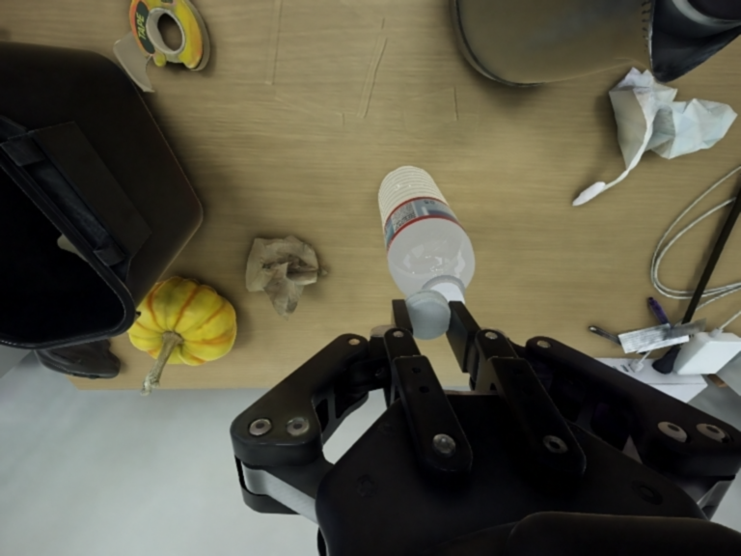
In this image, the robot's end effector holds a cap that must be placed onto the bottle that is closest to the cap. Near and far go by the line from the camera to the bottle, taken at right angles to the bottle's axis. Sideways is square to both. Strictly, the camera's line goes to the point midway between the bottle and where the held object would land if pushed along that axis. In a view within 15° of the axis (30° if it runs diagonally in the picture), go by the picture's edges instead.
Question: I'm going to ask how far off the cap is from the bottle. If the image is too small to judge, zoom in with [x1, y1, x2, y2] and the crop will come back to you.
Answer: [330, 230, 490, 390]
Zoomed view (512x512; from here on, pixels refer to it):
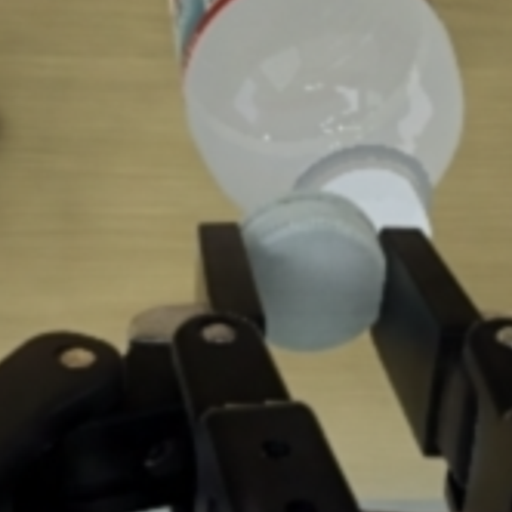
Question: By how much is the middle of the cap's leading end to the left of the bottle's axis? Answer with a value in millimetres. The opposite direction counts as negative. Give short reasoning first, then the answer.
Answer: Leading end at [302, 256], bottle at [372, 242]
Gap along the axis ≈ 8.8 mm
Pushed straight on, it lands at [293, 225]
Its miss has a component of 70.4 px left
Scale that way ≈ 5.32 px/mm
Offset = 70.4 / 5.32 = 13.2 mm
Final answer: +13.2
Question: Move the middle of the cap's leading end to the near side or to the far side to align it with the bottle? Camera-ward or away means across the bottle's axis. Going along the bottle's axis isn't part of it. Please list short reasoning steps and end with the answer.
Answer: Leading end at [302, 256], bottle at [372, 242]
Gap along the axis ≈ 8.8 mm
Pushed straight on, it lands at [293, 225]
Its miss has a component of 38.6 px to the near side
Scale that way ≈ 3.84 px/mm
Offset = 38.6 / 3.84 = 10.1 mm
Final answer: Far side
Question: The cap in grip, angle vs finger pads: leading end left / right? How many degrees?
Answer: 0 degrees
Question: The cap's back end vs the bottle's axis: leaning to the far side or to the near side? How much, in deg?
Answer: Near side, 11 degrees
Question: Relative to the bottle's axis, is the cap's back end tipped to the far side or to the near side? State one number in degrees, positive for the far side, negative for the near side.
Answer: -11
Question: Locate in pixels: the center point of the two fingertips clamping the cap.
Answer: [305, 274]
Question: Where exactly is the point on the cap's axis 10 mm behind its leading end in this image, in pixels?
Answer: [310, 287]
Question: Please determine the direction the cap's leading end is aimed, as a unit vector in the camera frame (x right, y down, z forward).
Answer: [0.02, -0.43, 0.90]
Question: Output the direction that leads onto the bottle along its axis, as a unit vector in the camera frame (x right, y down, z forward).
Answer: [-0.04, -0.60, 0.80]
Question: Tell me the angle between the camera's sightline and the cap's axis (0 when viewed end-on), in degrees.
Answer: 33 degrees
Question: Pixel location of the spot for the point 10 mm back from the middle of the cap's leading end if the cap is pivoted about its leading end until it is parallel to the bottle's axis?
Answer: [312, 296]
